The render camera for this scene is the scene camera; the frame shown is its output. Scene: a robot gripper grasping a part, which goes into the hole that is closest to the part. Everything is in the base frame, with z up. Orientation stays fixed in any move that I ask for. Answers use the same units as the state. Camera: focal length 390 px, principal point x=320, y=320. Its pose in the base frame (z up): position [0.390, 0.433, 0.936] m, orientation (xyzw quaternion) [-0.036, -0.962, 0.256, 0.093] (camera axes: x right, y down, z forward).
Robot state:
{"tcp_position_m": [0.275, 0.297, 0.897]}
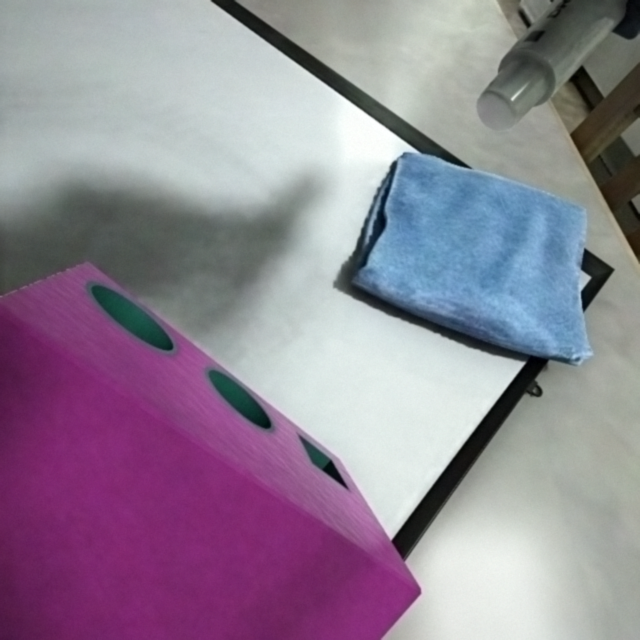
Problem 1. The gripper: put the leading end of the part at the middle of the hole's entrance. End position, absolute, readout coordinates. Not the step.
[0.348, 0.361, 0.849]
